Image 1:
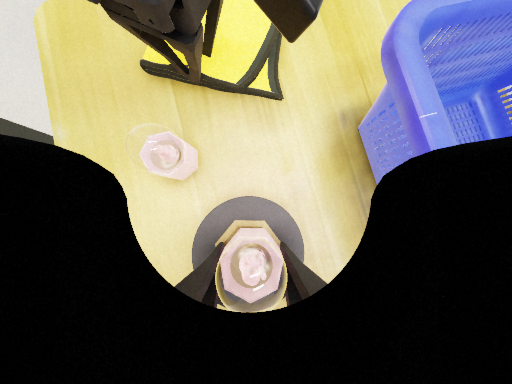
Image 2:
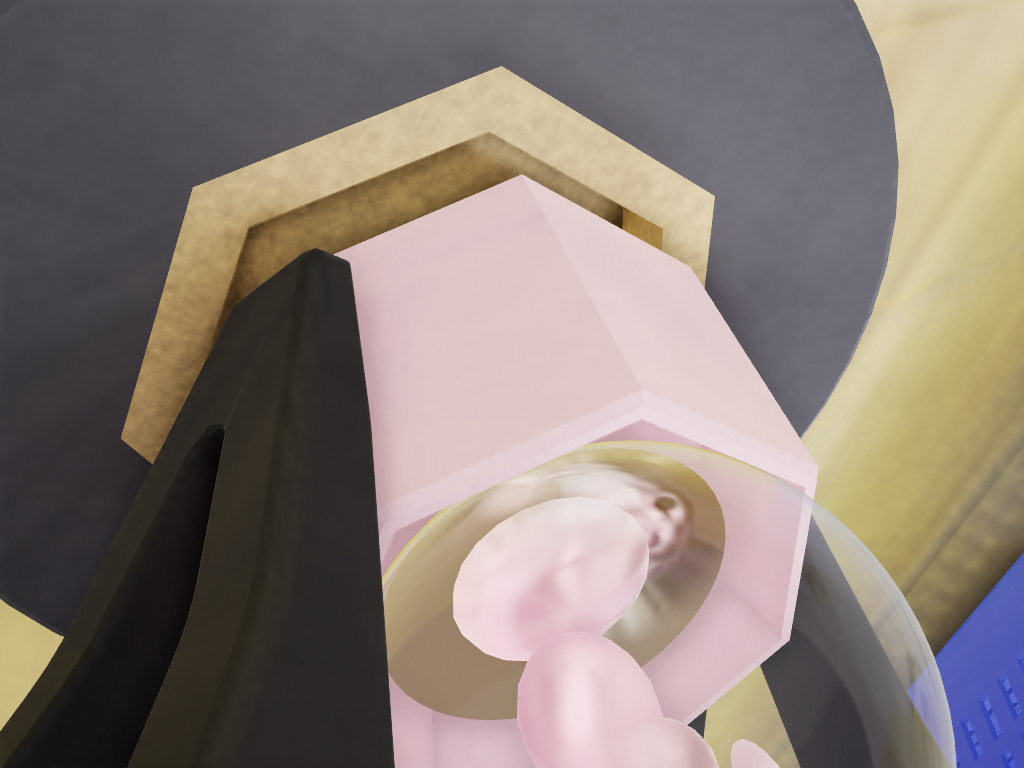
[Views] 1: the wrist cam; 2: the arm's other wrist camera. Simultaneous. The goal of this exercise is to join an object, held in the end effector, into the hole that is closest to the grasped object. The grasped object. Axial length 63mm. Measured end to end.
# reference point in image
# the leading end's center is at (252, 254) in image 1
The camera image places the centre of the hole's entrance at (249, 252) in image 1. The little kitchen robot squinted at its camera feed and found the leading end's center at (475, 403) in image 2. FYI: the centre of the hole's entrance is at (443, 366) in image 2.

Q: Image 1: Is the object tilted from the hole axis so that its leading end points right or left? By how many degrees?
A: 1° right
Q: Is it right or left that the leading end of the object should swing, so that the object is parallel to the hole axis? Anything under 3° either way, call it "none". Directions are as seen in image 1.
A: none
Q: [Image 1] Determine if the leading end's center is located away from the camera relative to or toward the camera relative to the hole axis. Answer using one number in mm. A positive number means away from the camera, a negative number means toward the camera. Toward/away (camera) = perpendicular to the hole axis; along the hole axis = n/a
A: +0.5
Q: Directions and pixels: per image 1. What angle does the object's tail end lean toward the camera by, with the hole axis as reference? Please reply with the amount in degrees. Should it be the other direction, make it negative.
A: +4
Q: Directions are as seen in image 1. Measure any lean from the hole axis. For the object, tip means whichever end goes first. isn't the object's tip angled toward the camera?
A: no
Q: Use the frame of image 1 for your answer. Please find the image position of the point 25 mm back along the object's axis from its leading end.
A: (252, 263)
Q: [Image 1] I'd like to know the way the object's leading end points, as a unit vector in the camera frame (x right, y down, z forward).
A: [-0.03, 0.15, 0.99]
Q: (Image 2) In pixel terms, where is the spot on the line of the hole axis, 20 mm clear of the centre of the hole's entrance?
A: (502, 501)
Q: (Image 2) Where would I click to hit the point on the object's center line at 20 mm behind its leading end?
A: (544, 535)
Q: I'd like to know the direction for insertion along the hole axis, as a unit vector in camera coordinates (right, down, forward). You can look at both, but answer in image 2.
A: [-0.31, -0.62, 0.72]
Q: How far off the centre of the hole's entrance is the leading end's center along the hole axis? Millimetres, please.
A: 4.5 mm
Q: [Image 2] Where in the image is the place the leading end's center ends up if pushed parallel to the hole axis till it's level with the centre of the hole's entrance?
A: (462, 376)
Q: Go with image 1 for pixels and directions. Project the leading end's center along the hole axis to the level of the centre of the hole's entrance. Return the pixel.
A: (251, 252)
